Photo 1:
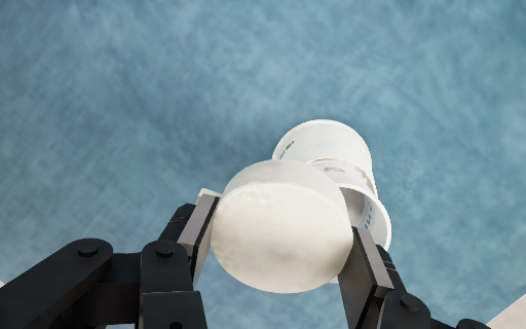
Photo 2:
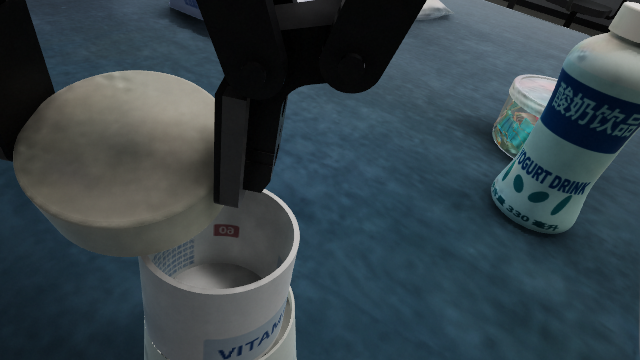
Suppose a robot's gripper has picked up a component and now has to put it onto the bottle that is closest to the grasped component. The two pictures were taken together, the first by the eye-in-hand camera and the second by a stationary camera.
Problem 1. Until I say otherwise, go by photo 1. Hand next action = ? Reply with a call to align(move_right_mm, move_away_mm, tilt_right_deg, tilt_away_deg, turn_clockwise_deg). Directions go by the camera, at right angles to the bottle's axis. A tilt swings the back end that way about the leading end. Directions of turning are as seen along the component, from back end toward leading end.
align(21.3, 17.6, 6, -16, 0)
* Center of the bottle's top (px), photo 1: (336, 234)
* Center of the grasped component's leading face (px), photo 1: (282, 213)
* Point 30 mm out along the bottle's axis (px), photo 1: (348, 269)
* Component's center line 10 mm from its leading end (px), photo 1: (281, 229)
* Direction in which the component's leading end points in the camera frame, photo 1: [0.10, -0.50, 0.86]
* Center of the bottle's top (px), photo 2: (221, 227)
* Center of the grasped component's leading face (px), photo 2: (143, 177)
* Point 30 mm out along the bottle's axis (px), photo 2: (226, 147)
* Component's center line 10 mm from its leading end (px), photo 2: (136, 157)
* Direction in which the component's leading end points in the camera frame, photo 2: [-0.16, 0.57, 0.81]
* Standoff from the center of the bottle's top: 7.8 mm
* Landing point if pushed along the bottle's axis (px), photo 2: (145, 196)
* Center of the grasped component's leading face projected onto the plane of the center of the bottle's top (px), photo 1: (282, 207)
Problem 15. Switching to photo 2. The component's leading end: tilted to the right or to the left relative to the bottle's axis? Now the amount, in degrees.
5° right
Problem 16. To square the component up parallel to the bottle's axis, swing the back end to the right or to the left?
Right
